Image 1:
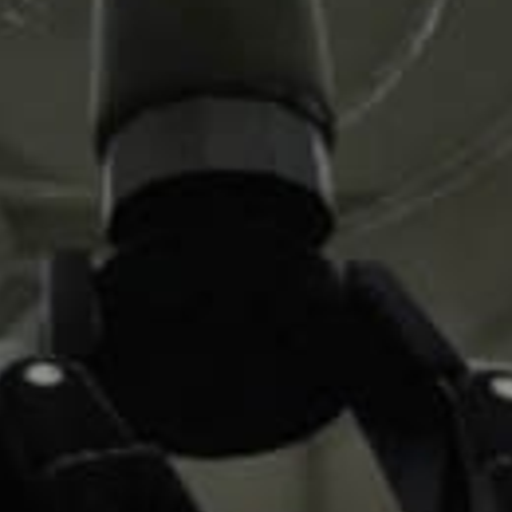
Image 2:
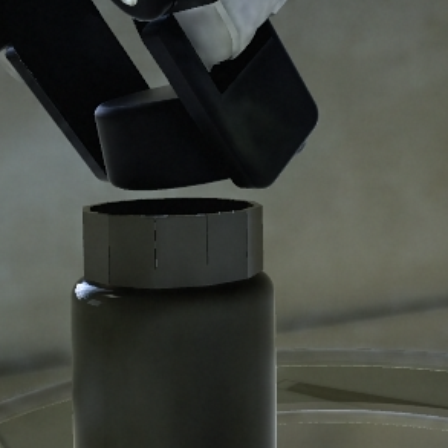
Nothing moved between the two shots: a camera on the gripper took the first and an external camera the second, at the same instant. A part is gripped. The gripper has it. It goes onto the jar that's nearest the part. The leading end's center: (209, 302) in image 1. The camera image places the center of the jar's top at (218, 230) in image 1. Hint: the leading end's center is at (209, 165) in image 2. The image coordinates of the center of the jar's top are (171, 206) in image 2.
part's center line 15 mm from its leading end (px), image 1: (219, 380)
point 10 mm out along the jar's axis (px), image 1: (221, 286)
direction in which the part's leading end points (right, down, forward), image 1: [0.01, -0.66, 0.75]
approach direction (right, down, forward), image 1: [0.04, -0.80, 0.60]
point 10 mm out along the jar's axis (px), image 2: (170, 157)
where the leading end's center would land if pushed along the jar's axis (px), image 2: (209, 202)
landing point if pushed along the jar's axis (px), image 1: (207, 259)
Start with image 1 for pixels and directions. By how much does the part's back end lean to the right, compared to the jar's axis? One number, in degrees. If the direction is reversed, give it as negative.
3
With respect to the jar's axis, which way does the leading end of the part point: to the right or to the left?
left
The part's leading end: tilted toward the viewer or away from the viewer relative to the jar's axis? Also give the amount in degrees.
away, 11°
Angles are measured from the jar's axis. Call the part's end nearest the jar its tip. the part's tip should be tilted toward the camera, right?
yes
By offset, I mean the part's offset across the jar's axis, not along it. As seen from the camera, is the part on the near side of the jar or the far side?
far
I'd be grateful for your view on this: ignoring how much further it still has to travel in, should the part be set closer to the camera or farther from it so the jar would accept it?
closer
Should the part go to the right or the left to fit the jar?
It should go to the right.
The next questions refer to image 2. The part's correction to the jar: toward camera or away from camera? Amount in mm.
Toward camera, 6.3 mm.
